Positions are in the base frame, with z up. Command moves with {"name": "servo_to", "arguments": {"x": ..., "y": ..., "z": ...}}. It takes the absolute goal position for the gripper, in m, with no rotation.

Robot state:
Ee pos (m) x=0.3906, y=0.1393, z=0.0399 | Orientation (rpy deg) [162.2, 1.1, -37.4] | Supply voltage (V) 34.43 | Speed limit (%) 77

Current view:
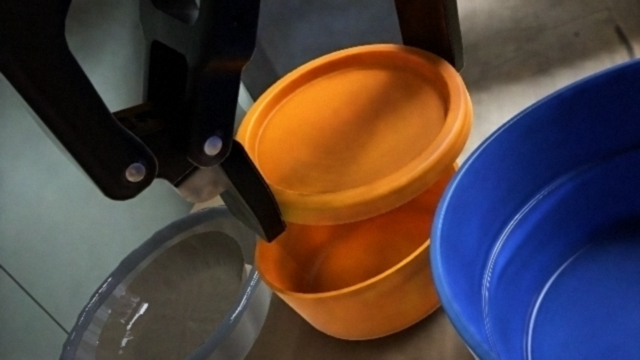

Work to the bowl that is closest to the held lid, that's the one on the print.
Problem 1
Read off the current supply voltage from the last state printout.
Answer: 34.43 V
